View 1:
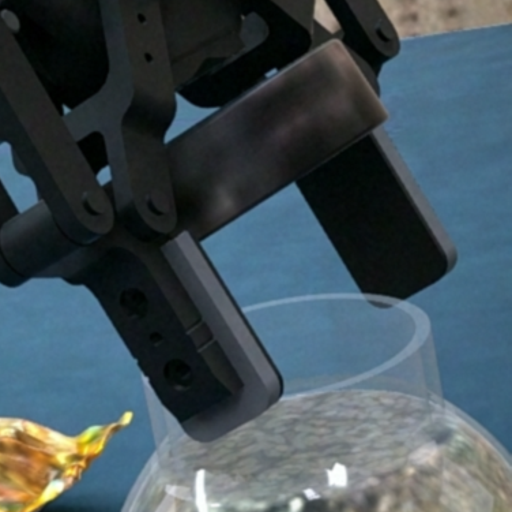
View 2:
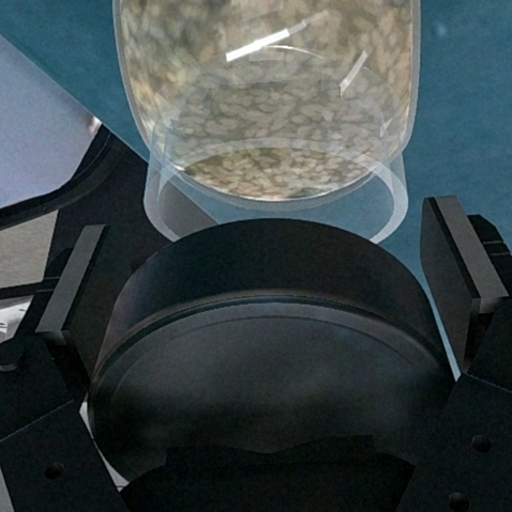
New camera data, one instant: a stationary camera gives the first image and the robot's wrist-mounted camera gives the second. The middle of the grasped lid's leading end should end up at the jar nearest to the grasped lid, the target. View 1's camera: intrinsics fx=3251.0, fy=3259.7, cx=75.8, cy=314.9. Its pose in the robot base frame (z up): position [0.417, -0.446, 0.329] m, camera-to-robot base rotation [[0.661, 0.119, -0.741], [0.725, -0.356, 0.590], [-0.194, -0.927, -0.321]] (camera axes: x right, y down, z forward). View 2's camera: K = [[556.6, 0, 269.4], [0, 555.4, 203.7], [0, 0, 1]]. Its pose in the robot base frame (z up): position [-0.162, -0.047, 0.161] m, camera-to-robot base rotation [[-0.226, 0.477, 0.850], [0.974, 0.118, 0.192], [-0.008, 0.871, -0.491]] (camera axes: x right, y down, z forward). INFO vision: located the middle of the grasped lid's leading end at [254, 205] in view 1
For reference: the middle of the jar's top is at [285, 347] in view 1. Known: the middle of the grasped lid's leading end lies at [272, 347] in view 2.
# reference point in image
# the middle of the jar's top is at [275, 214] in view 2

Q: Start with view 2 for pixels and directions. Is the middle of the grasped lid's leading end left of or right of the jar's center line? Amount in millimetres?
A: Left, 0.5 mm
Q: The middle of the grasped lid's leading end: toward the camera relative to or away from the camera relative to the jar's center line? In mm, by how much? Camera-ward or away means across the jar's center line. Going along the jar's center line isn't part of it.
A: Toward, 0.6 mm
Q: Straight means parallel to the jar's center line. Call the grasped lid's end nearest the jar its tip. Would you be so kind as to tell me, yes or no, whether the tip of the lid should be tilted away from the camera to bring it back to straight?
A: No
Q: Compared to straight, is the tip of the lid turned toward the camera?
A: No
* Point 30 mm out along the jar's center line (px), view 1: [259, 210]
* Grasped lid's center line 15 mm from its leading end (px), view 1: [214, 143]
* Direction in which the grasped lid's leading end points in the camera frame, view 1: [0.54, 0.84, 0.01]
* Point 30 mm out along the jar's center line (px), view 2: [275, 341]
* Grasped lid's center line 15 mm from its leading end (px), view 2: [273, 409]
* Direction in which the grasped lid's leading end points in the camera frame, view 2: [0.00, -0.55, 0.84]
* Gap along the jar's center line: 31.3 mm
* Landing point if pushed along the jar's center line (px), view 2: [273, 213]
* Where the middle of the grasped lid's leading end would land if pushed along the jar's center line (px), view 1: [281, 348]
